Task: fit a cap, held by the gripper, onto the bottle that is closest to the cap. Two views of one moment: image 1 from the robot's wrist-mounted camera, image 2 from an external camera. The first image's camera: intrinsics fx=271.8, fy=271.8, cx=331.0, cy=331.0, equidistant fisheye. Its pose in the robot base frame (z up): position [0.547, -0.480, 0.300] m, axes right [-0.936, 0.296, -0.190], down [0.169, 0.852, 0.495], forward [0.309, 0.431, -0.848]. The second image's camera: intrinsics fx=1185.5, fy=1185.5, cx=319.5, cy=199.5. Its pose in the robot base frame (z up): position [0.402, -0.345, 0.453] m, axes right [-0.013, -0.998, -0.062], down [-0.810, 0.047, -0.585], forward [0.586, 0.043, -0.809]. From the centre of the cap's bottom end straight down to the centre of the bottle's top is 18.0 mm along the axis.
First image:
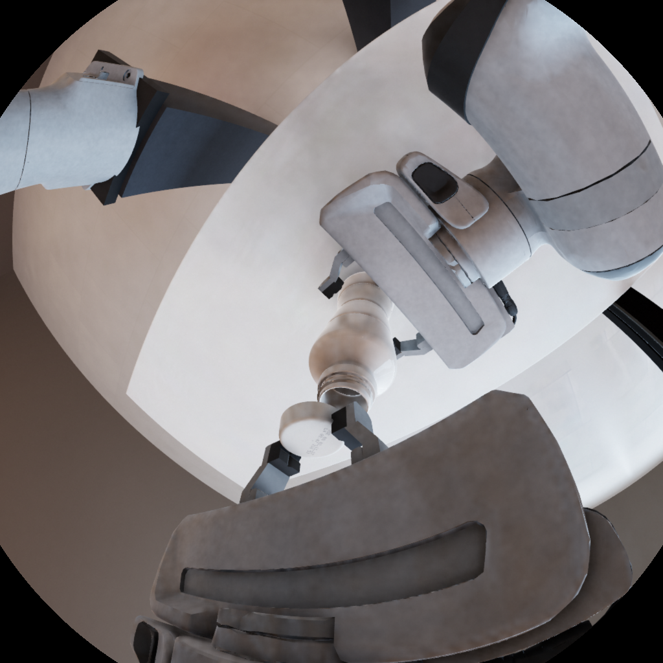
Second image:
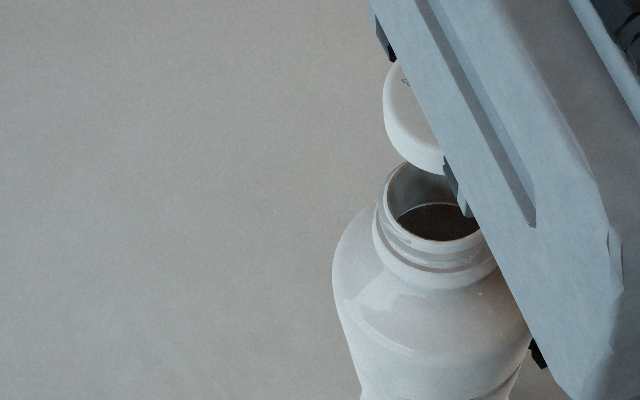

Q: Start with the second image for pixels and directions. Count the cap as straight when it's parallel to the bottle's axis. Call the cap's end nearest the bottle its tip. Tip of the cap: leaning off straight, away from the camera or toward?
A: Away
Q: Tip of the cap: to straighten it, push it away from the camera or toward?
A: Toward
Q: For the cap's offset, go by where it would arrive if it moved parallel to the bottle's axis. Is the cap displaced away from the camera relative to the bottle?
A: Yes
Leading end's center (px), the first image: [312, 423]
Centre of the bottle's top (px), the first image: [343, 405]
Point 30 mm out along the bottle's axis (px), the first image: [335, 442]
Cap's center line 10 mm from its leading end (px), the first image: [312, 436]
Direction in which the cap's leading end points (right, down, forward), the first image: [-0.03, -0.48, 0.88]
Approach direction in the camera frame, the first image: [0.19, -0.50, 0.85]
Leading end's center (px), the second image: [453, 113]
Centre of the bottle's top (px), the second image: [441, 196]
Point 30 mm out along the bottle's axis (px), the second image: [444, 129]
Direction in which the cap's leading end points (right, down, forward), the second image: [0.10, 0.39, 0.91]
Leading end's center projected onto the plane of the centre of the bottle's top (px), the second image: [451, 153]
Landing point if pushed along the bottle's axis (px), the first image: [319, 403]
